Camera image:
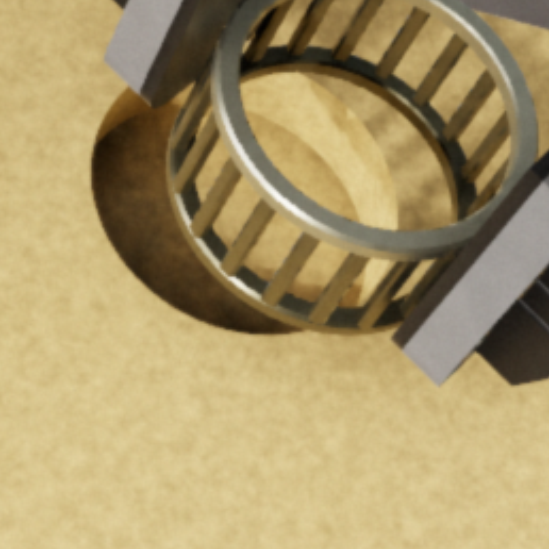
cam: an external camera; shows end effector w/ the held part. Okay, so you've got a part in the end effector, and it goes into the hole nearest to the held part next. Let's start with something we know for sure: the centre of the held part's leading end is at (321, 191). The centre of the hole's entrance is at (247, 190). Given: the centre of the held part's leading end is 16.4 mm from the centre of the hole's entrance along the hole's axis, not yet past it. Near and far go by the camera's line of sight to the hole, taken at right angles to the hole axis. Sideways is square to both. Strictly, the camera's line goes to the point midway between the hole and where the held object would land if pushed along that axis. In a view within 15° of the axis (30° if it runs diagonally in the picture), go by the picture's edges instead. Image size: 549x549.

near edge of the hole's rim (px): (172, 306)
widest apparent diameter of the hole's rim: 319 px
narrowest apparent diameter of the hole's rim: 264 px
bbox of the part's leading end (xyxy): [165, 54, 472, 337]
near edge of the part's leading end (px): (250, 308)
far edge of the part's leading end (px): (387, 83)
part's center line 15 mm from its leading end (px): (371, 115)
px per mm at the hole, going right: 9.1
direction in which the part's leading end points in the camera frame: [-0.34, 0.50, 0.80]
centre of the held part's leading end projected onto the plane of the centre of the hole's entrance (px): (274, 263)
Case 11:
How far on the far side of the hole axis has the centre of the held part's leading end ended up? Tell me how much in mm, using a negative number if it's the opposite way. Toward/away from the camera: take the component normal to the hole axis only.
-6
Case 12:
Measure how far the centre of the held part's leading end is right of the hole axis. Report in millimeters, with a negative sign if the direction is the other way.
7
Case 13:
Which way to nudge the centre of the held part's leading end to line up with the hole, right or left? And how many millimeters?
left, 7 mm
